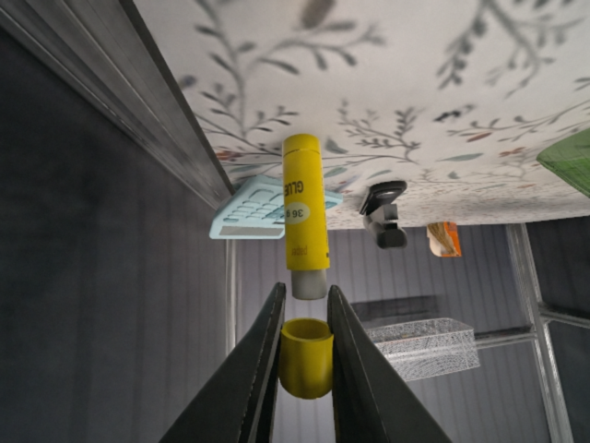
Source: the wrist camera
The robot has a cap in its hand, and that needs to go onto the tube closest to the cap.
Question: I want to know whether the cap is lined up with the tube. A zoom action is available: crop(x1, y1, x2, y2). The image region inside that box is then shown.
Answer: crop(250, 250, 410, 410)
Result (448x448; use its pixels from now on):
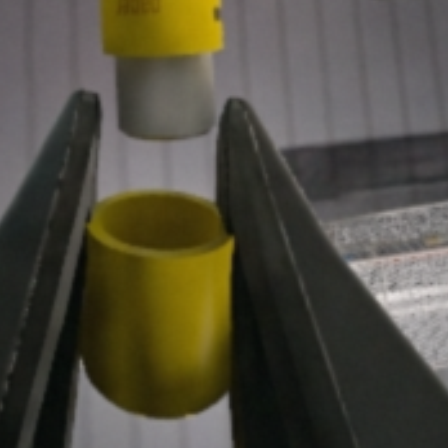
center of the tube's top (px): x=167, y=129
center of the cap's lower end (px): x=160, y=219
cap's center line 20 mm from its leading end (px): x=158, y=345
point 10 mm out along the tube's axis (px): x=170, y=182
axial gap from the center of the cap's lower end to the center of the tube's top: 11.8 mm
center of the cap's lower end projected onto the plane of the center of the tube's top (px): x=156, y=147

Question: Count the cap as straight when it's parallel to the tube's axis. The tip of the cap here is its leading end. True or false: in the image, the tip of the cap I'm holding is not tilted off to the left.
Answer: True

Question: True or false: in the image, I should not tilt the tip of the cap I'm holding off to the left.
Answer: False

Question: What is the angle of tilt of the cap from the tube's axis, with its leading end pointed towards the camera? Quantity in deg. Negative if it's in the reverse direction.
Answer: 2

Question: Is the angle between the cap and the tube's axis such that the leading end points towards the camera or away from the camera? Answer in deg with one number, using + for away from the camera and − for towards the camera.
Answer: -2

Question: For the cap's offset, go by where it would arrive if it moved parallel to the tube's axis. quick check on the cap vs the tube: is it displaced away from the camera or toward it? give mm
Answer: toward the camera, 12.5 mm

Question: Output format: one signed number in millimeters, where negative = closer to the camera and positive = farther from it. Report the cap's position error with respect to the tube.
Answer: -12.5
